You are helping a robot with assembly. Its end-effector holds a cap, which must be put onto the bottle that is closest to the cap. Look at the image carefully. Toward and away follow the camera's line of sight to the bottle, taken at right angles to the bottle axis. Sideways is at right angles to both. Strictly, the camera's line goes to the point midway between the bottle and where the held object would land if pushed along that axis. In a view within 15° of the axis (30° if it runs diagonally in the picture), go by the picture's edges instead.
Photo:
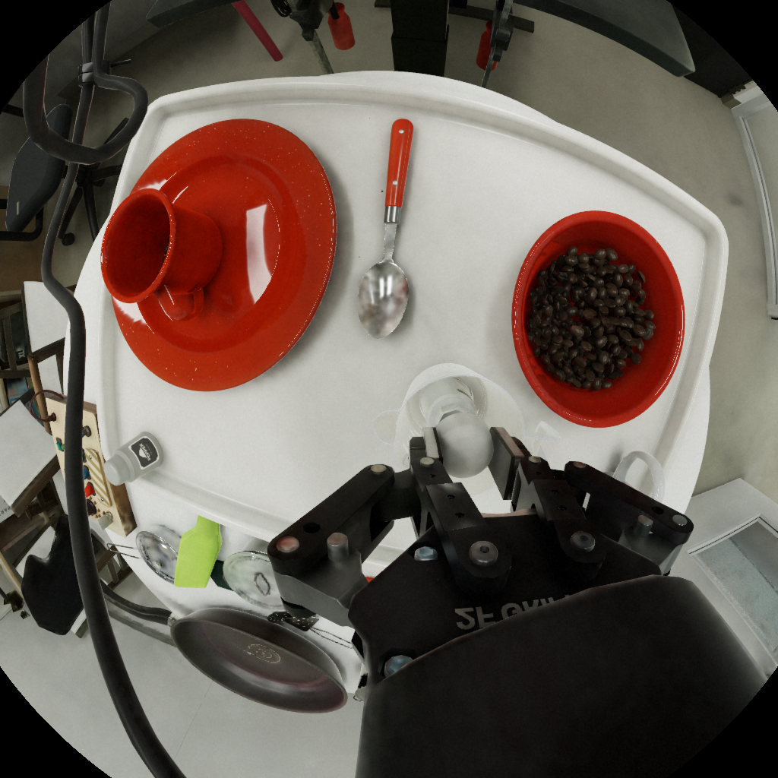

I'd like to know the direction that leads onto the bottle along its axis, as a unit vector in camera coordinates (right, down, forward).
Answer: [0.07, -0.24, 0.97]
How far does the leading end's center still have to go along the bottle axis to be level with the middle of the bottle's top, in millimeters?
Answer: 41.4 mm
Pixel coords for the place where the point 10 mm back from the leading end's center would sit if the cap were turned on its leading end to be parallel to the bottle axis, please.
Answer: (463, 449)
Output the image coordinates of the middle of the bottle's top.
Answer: (454, 426)
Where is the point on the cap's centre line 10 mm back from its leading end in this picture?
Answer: (464, 450)
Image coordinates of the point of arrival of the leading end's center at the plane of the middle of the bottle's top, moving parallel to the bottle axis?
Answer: (452, 416)
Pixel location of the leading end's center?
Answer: (460, 441)
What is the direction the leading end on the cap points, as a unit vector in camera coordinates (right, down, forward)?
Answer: [0.04, -0.26, 0.96]
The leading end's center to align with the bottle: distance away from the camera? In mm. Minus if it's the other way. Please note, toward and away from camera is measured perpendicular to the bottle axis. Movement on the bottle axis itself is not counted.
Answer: 7.5
